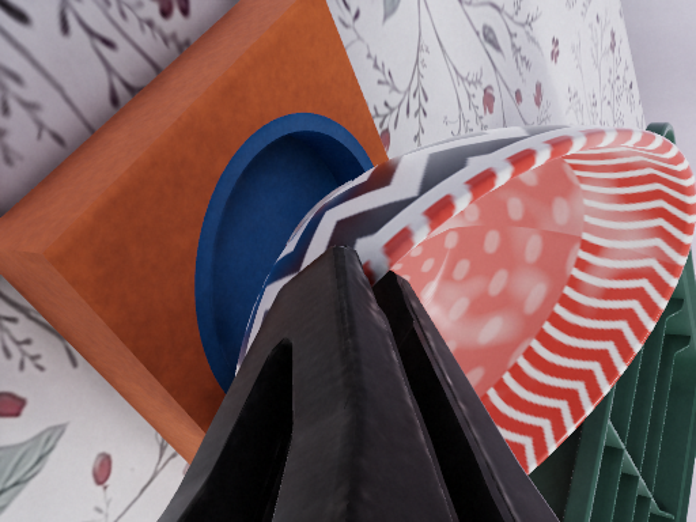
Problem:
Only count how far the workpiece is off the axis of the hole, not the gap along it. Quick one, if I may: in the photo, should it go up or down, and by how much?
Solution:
Down, 6 mm
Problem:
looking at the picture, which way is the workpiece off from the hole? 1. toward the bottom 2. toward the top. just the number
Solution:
2
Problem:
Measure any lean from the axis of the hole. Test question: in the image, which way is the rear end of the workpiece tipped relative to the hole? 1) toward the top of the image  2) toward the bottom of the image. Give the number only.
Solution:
2
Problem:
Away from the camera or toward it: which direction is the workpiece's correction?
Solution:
Toward the camera.
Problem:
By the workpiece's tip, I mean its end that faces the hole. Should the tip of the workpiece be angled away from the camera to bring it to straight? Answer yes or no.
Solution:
no
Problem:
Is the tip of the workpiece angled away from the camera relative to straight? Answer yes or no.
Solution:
yes
